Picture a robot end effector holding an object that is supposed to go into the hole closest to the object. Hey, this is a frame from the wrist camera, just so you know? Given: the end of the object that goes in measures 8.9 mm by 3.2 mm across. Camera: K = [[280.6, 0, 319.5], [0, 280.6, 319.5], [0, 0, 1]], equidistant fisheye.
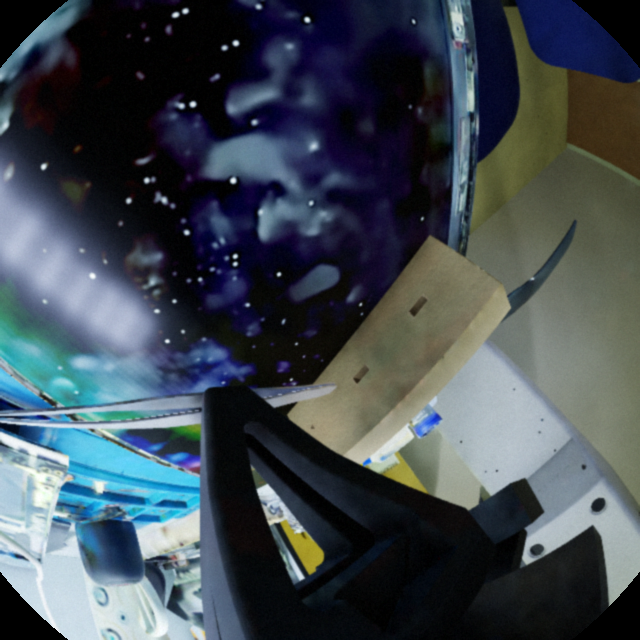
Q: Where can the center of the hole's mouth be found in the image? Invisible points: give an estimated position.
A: (361, 374)
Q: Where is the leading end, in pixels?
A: (332, 387)
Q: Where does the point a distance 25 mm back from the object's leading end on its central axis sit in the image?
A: (288, 395)
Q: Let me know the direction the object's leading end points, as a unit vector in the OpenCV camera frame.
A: [0.67, 0.06, 0.74]
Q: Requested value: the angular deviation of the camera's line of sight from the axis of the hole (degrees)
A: 35
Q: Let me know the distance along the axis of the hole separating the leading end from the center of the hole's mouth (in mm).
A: 16.4
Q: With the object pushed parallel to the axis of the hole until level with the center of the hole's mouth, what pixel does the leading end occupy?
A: (354, 388)
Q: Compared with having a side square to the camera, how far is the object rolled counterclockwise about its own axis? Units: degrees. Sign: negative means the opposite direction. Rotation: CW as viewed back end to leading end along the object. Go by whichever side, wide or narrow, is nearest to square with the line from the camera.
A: 25
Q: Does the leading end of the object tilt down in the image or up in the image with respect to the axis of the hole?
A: Up
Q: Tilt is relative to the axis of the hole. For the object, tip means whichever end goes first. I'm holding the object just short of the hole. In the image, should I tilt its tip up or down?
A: Down
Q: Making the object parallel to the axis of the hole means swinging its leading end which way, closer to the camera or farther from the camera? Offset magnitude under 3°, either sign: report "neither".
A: neither
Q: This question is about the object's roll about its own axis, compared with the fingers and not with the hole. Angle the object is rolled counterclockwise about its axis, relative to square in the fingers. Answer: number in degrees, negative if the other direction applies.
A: -6
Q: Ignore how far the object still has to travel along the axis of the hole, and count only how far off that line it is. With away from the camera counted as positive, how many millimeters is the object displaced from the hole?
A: 3.1 mm
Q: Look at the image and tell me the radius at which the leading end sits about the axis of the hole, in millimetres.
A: 7.8
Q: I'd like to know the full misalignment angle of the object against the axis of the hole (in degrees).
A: 9
